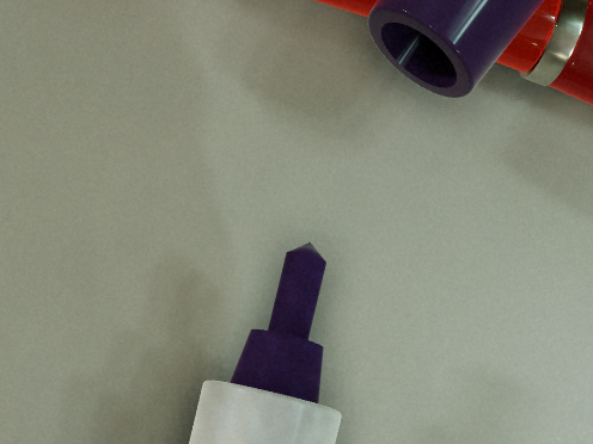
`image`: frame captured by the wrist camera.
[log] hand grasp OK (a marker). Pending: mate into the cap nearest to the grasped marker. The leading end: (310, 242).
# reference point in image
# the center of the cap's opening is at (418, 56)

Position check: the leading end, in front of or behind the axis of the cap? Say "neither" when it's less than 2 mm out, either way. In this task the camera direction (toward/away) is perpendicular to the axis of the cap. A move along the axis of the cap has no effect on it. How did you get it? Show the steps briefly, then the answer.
Leading end at (310, 242), cap at (418, 56)
Gap along the axis ≈ 27.0 mm
Pushed straight in, it lands at (437, 57)
Its miss has a component of 11.1 px toward the viewer
Scale that way ≈ 3.57 px/mm
Offset = 11.1 / 3.57 = 3.1 mm
=> in front

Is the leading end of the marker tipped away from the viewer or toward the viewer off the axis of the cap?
away

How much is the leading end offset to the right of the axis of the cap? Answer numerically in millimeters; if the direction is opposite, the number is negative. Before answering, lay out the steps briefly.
Leading end at (310, 242), cap at (418, 56)
Gap along the axis ≈ 27.0 mm
Pushed straight in, it lands at (437, 57)
Its miss has a component of 16.3 px to the right
Scale that way ≈ 8.32 px/mm
Offset = 16.3 / 8.32 = 2.0 mm
=> 2.0

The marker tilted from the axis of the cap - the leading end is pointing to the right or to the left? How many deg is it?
left, 21°

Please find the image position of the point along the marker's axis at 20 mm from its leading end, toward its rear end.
(271, 404)

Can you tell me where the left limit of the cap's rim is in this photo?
(381, 27)

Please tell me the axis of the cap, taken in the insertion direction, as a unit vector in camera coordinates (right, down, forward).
[0.57, -0.82, 0.00]

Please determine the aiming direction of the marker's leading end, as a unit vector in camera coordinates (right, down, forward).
[0.23, -0.97, 0.01]

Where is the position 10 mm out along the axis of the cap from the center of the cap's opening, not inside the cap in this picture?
(372, 122)
